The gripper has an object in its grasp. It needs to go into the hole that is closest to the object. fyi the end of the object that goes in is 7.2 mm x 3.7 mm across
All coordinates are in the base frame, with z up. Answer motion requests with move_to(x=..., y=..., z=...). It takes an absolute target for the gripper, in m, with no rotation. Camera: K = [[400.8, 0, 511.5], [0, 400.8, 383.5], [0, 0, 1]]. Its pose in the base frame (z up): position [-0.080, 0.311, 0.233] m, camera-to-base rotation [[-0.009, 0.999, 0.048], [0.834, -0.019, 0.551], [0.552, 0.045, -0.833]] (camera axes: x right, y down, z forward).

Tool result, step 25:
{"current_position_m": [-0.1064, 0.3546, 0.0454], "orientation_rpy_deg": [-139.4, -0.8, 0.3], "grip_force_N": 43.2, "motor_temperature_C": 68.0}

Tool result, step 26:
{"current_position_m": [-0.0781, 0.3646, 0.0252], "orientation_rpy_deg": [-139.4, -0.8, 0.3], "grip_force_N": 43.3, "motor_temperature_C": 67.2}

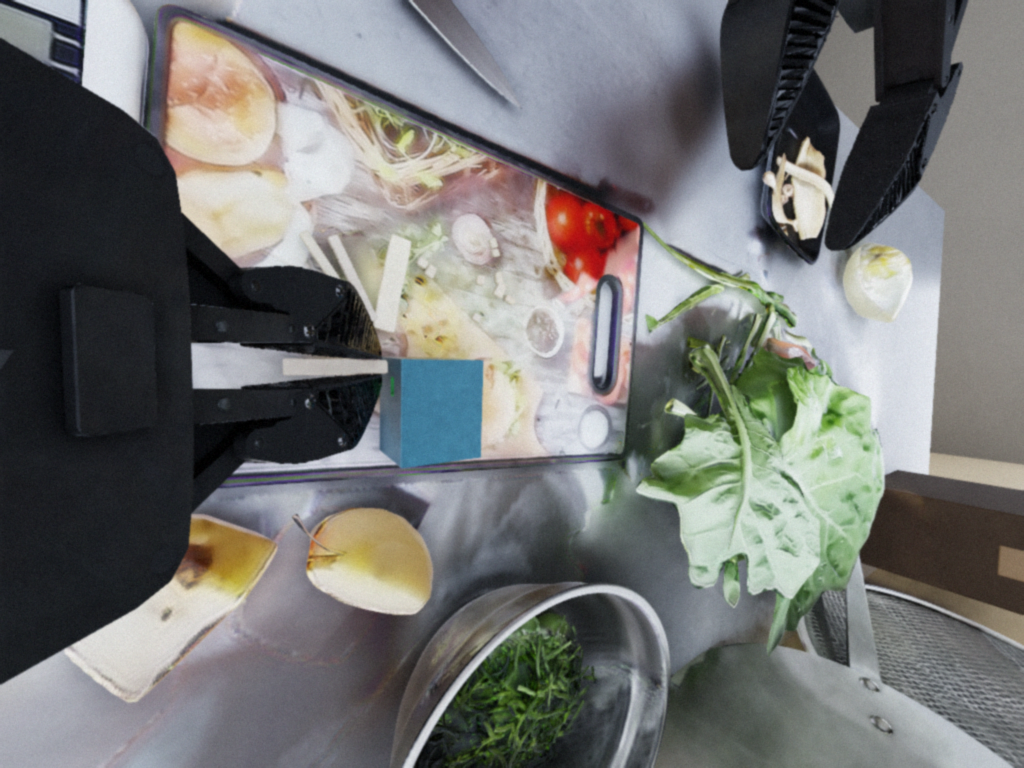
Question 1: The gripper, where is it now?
[-0.0781, 0.3646, 0.0252]

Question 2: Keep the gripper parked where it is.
move_to(x=-0.0781, y=0.3646, z=0.0252)
